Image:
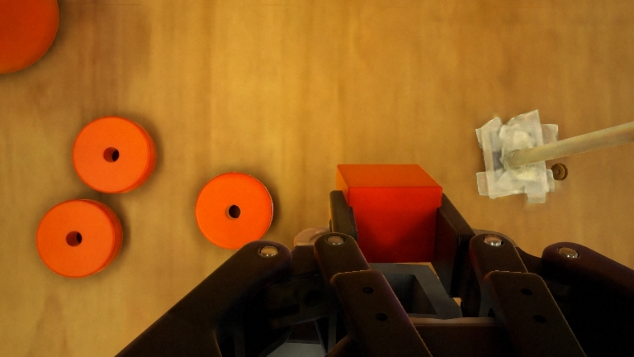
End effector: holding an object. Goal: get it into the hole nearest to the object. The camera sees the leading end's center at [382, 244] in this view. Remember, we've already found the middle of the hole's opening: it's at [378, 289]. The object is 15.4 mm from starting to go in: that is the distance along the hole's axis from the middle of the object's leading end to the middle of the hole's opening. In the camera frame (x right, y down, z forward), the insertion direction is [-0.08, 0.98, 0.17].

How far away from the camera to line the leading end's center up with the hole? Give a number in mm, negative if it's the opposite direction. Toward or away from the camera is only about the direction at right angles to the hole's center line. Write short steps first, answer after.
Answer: Leading end at [382, 244], hole at [378, 289]
Gap along the axis ≈ 15.4 mm
Pushed straight in, it lands at [378, 282]
Its miss has a component of 7.6 px farther from the camera
Scale that way ≈ 1.02 px/mm
Offset = 7.6 / 1.02 = 7.5 mm
Answer: -7.5

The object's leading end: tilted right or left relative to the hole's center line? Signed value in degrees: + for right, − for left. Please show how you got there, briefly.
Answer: Leading end at [382, 244]
20 mm back along its center line: [385, 195]
If it were straight, that would be at [387, 193]
The difference has a component of 2.4 px left
At about 2.68 px/mm, that's 2.4 / 2.68 = 0.9 mm
Its tail end leans asin(0.9 / 20) = 3° that way, so its leading end points right
Answer: 3

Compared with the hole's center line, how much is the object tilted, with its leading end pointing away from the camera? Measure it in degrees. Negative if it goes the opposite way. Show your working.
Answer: Leading end at [382, 244]
20 mm back along its center line: [385, 195]
If it were straight, that would be at [387, 193]
The difference has a component of 1.1 px closer to the camera
At about 0.51 px/mm, that's 1.1 / 0.51 = 2.2 mm
Its tail end leans asin(2.2 / 20) = 6° that way, so its leading end points farther from the camera
Answer: 6

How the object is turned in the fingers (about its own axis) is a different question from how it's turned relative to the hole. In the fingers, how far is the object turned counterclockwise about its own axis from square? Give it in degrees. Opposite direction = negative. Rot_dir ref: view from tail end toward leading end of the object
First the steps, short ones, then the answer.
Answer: Across its leading end, its midline runs from [338, 245] to [425, 243]
Square in the fingers, that would run from [338, 244] to [425, 244]
So it's rolled about 2° counterclockwise
Answer: 2

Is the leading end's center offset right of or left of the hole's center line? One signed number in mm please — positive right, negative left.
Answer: -0.4

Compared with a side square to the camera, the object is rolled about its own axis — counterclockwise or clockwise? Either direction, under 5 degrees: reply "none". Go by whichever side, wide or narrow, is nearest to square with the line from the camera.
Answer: Counterclockwise

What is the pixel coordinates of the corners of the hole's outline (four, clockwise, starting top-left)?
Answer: [328, 269], [414, 274], [439, 314], [334, 308]

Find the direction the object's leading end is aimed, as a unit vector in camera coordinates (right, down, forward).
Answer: [-0.01, 0.96, 0.27]

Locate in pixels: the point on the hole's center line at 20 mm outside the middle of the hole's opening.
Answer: [383, 238]

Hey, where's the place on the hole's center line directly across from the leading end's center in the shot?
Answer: [382, 250]
